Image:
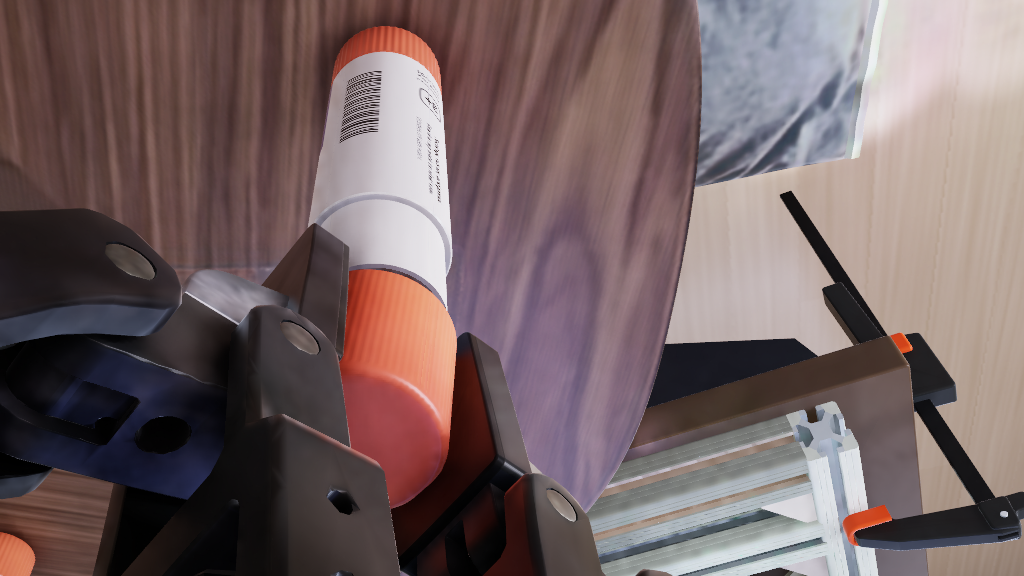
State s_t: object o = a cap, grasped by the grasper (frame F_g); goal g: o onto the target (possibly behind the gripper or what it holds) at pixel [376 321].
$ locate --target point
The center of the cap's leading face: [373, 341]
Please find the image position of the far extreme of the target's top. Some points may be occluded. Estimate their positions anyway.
[373, 374]

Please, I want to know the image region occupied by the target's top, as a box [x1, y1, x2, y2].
[303, 263, 447, 374]

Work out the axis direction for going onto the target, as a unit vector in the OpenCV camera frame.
[-0.09, -0.60, 0.79]

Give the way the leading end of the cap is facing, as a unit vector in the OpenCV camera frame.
[-0.02, -0.51, 0.86]

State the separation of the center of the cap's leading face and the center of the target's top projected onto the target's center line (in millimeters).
5.6

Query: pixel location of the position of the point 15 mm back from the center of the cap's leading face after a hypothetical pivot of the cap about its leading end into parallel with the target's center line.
[369, 407]

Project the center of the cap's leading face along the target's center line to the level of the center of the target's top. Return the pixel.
[374, 318]

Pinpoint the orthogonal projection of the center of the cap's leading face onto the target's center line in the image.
[375, 343]

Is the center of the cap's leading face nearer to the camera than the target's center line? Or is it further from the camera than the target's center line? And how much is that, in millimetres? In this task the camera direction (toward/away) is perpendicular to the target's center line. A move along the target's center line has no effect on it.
0.6 mm nearer

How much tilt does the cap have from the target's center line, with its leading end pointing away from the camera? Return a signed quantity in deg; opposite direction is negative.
+6

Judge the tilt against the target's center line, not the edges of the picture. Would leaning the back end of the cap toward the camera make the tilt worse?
Yes

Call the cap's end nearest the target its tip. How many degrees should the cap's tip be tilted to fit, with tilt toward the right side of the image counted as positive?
-5°

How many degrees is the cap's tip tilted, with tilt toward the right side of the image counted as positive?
5°

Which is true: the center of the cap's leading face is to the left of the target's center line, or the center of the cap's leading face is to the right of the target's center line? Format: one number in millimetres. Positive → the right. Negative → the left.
-0.4

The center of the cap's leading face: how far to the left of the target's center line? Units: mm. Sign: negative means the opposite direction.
+0.4

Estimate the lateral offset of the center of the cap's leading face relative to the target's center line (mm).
0.7
